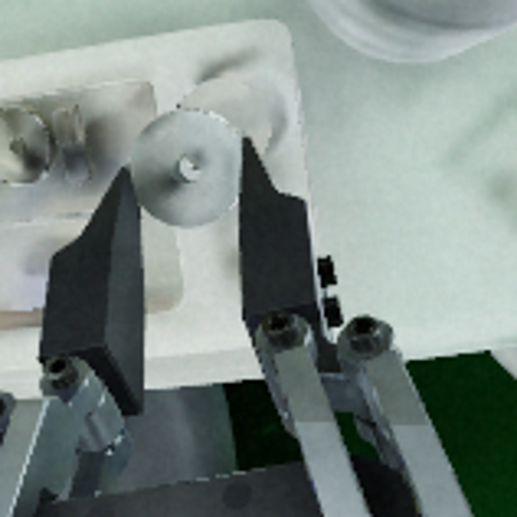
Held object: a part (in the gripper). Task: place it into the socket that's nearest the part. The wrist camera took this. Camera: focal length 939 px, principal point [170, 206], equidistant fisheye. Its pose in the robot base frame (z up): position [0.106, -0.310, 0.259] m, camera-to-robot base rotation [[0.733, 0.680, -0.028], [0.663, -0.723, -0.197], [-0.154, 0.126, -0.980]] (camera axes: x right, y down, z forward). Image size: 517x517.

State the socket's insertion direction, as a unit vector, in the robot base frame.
[0.00, 0.00, -1.00]
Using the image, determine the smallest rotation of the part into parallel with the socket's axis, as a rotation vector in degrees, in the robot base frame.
[0, 2, 0]
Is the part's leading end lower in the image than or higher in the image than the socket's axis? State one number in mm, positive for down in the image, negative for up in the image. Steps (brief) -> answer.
Leading end at [193, 166], socket at [220, 128]
Gap along the axis ≈ 48.3 mm
Pushed straight in, it lands at [216, 151]
Its miss has a component of 22.8 px down in the image
Scale that way ≈ 3.61 px/mm
Offset = 22.8 / 3.61 = 6.3 mm
Final answer: 6.3
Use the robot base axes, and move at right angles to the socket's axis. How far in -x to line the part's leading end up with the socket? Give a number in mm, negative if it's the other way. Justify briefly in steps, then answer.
Move right ≈ 1.2 mm, along [0.74, 0.67, 0.00]
Move down in the image ≈ -6.3 mm, along [0.67, -0.74, 0.00]
x: 1.2 × 0.74 + -6.3 × 0.67 = -3.3 mm
Final answer: 3.3
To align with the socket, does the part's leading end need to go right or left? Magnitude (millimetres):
1.2 mm right
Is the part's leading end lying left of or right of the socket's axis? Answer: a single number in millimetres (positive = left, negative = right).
1.2
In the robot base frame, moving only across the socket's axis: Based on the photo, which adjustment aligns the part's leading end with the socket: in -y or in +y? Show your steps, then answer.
Move right ≈ 1.2 mm, along [0.74, 0.67, 0.00]
Move down in the image ≈ -6.3 mm, along [0.67, -0.74, 0.00]
y: 1.2 × 0.67 + -6.3 × -0.74 = 5.5 mm
Final answer: +y
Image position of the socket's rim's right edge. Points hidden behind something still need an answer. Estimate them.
[270, 129]
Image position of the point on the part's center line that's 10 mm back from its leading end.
[186, 168]
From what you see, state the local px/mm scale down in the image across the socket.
3.6
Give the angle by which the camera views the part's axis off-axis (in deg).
10
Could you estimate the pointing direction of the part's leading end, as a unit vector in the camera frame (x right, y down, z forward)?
[0.18, -0.10, 0.98]
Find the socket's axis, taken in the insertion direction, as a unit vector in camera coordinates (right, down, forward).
[0.15, -0.13, 0.98]
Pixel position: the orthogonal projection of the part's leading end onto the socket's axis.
[198, 138]
